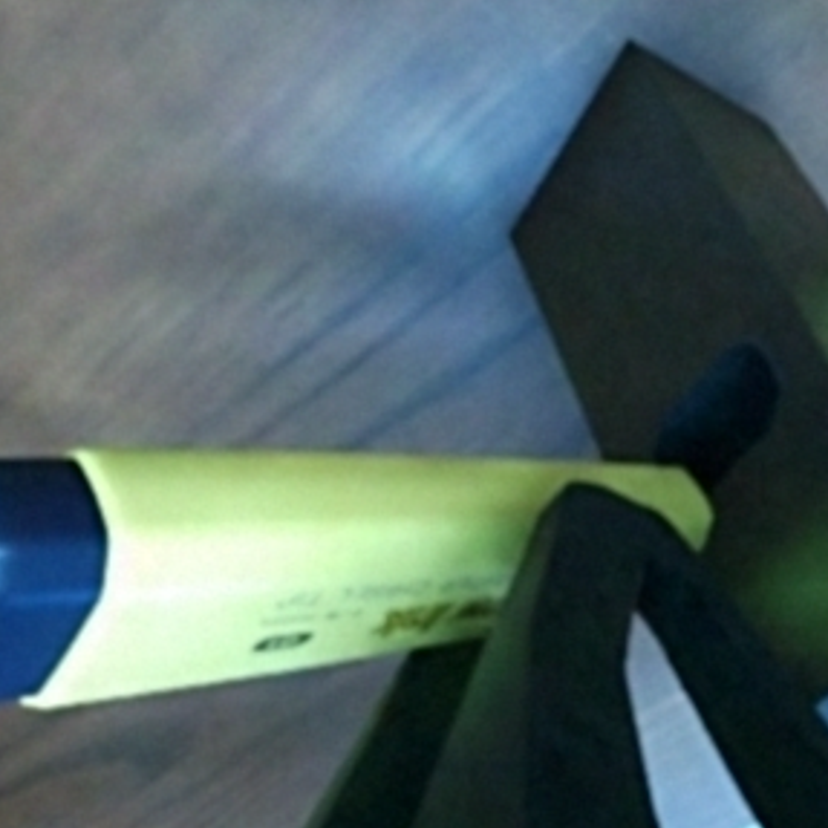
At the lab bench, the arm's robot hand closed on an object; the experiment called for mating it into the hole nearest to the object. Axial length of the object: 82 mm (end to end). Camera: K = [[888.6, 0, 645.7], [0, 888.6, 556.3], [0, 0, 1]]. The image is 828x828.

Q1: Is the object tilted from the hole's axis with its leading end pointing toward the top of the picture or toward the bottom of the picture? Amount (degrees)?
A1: Up, 4°
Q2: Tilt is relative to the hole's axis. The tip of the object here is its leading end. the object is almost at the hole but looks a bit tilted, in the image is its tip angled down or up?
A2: its tip is angled up.
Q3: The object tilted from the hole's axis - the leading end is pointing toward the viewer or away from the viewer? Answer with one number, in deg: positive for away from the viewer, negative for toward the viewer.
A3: 15
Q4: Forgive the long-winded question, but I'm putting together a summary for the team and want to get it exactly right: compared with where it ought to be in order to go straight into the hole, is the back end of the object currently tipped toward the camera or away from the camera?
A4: Toward
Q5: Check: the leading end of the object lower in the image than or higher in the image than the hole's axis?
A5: Lower
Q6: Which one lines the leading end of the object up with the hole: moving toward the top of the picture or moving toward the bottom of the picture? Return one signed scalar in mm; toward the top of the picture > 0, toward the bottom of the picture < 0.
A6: 18.1
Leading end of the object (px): [641, 541]
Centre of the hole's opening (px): [712, 426]
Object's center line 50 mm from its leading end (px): [342, 562]
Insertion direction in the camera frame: [0.75, 0.07, 0.66]
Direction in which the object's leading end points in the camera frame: [0.56, -0.05, 0.83]
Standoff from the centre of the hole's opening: 11.5 mm
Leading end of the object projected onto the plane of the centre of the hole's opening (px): [699, 547]
